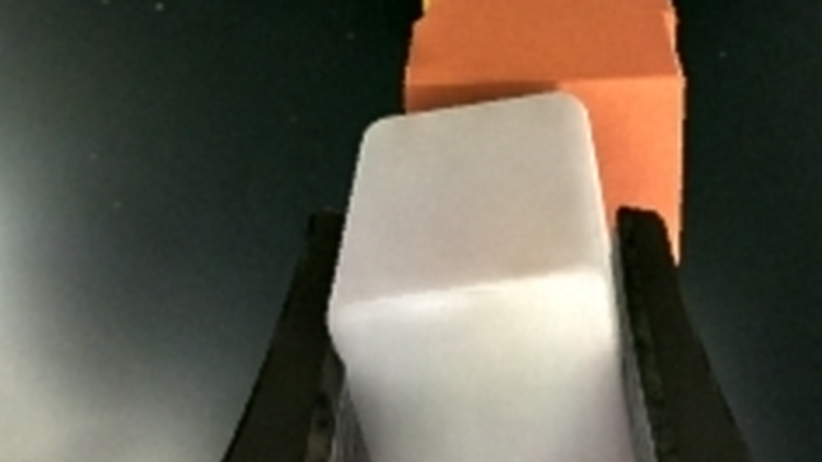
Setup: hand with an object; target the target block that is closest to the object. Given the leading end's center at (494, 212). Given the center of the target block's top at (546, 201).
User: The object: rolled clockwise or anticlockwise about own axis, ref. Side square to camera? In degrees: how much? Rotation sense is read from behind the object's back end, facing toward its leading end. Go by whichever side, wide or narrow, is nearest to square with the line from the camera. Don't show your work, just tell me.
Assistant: 11° anticlockwise

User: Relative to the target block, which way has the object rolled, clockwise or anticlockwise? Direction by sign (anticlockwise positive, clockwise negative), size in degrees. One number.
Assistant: 8

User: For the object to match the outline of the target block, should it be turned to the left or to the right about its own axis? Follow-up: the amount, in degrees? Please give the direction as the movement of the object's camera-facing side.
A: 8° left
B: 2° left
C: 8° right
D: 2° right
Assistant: C

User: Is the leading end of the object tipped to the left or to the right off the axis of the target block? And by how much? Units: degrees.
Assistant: 1° left

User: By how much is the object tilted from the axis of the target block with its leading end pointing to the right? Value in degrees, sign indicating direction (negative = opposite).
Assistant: -1

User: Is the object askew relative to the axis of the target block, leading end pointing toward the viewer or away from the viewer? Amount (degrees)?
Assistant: 0°

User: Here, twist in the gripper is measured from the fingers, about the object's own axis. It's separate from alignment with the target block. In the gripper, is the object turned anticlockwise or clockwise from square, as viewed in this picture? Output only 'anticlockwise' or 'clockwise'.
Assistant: anticlockwise

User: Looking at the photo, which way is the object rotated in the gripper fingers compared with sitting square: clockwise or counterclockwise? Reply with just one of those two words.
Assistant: counterclockwise
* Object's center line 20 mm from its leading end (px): (493, 333)
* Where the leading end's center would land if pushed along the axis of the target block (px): (494, 200)
